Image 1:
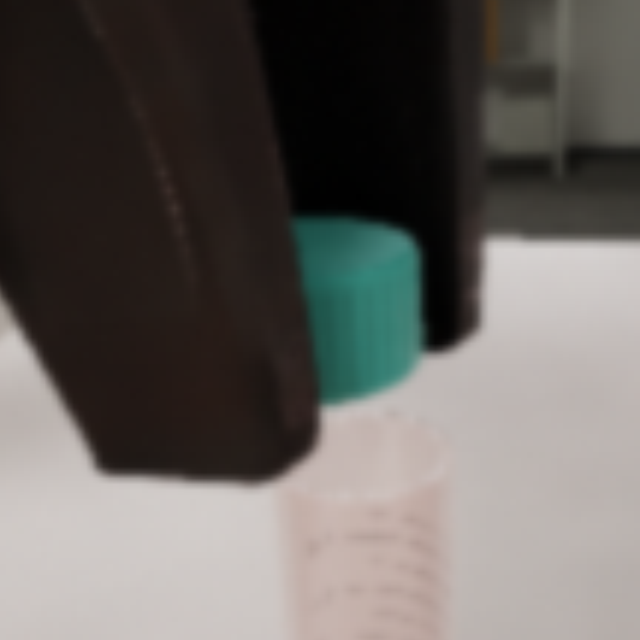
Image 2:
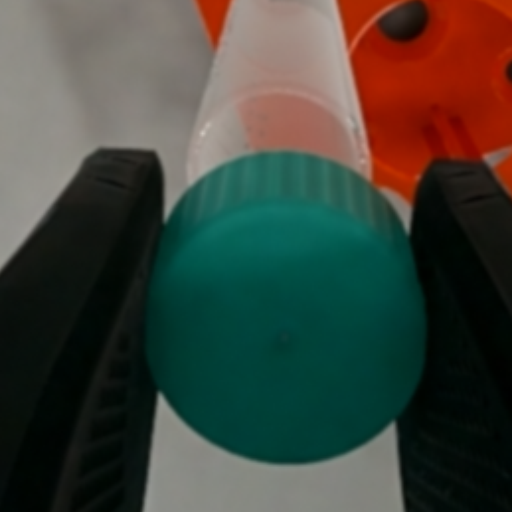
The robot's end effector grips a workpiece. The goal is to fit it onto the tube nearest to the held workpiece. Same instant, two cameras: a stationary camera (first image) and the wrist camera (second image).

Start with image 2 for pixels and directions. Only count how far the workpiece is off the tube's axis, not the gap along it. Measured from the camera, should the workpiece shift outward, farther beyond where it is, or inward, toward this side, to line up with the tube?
Inward
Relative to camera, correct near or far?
Near
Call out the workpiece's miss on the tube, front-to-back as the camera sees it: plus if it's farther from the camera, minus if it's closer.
+5.7 mm
